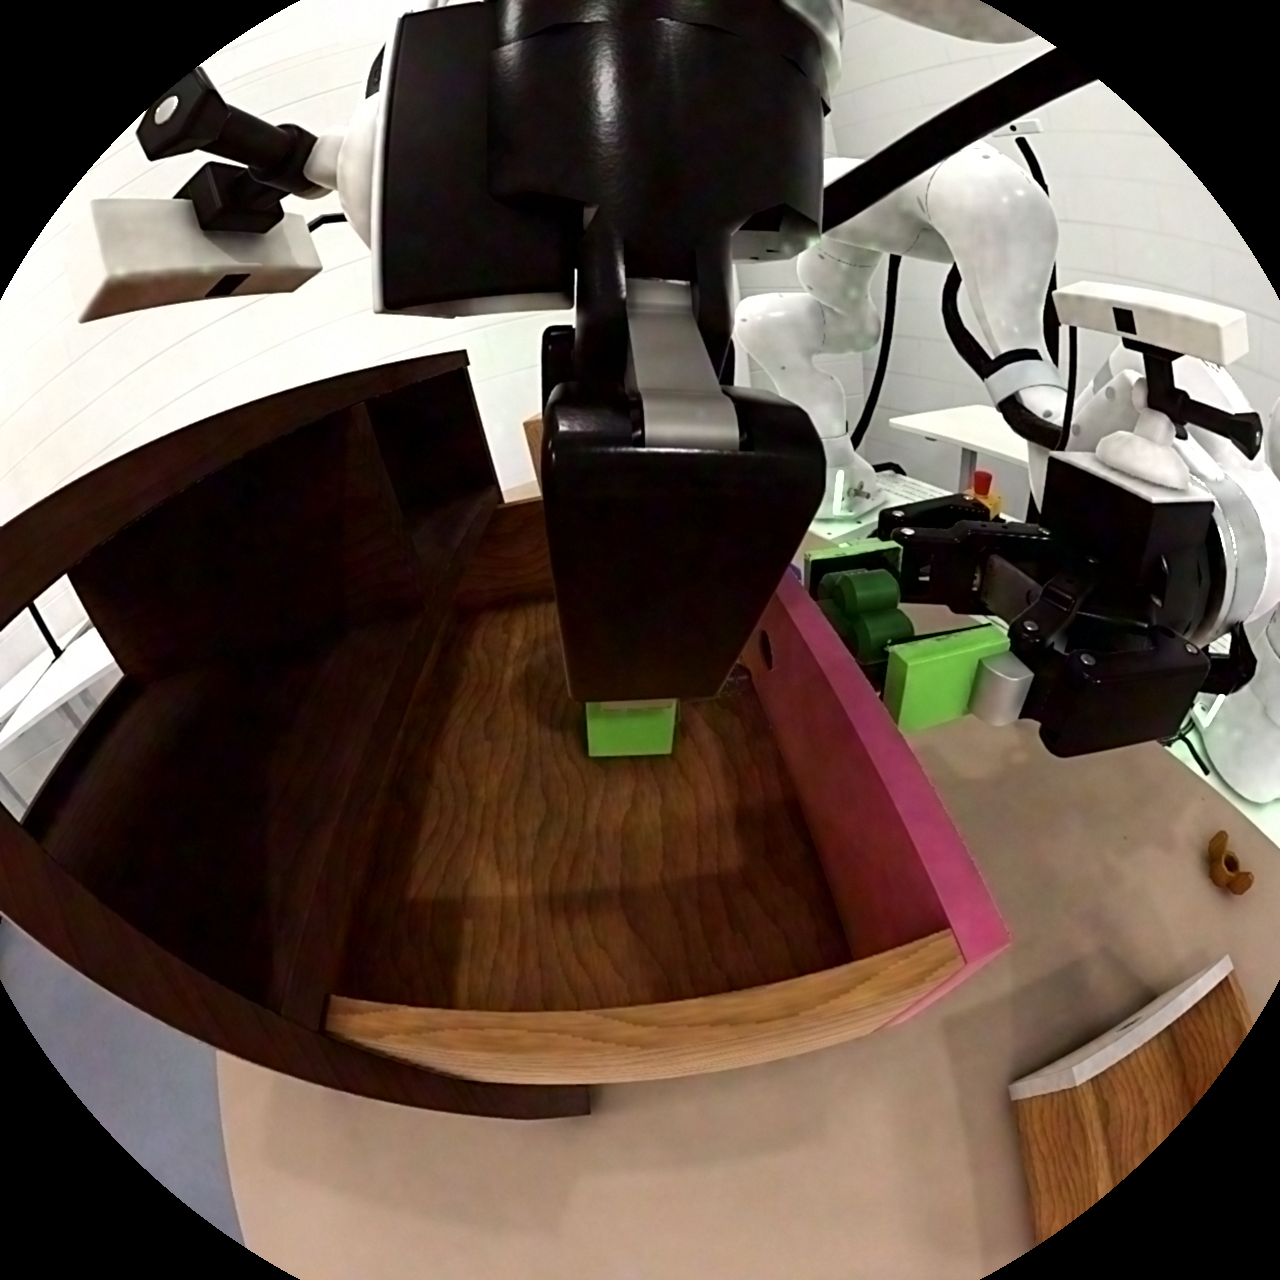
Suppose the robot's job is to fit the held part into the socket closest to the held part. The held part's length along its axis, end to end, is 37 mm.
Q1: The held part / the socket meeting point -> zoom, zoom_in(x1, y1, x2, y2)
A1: zoom_in(670, 560, 830, 720)
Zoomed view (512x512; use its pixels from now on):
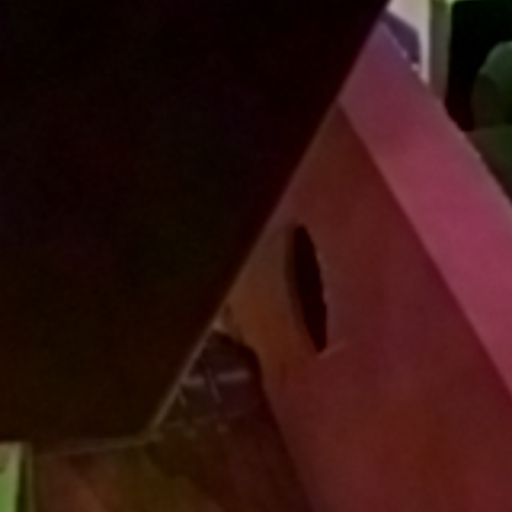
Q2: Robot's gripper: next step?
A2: Tilt the held part's tail end 3 degrees away from the viewer, pivoting on its leading end. Shift the held part 7.0 mm toward the top of the picture and 7.0 mm toward the viewer. Then push it straight in.
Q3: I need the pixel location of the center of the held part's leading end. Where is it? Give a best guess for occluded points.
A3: (256, 374)
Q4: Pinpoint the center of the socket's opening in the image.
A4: (304, 288)
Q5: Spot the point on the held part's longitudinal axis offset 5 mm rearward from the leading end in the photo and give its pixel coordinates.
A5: (205, 381)
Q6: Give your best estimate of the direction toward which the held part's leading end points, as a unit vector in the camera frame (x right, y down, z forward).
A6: [0.99, -0.12, 0.05]
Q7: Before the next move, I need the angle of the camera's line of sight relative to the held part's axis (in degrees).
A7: 75
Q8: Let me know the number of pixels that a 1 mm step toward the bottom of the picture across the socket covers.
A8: 11.1
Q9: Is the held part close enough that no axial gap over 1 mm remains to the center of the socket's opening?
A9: No
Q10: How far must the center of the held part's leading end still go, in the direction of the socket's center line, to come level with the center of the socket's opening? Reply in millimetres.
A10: 4.3 mm
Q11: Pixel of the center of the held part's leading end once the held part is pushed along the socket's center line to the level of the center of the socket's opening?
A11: (300, 366)
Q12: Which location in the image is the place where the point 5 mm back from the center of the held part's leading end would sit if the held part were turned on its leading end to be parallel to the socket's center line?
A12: (204, 383)
